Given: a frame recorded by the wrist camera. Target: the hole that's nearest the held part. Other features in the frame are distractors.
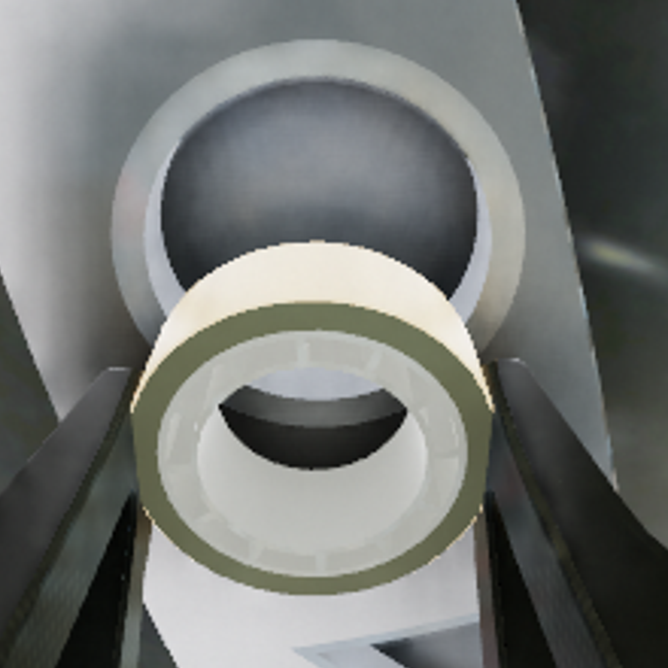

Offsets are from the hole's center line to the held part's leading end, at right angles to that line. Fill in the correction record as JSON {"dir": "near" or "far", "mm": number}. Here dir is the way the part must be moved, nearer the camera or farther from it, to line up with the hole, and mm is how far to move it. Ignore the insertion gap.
{"dir": "near", "mm": 20}

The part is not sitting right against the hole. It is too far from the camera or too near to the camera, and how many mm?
Too far from the camera, by 20 mm.

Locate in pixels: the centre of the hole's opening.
[316, 248]

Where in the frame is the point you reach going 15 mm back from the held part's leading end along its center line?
[312, 454]

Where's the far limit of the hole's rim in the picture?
[307, 399]

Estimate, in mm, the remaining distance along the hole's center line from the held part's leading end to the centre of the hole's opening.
1 mm

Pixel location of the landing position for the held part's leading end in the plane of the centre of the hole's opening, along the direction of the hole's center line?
[314, 387]
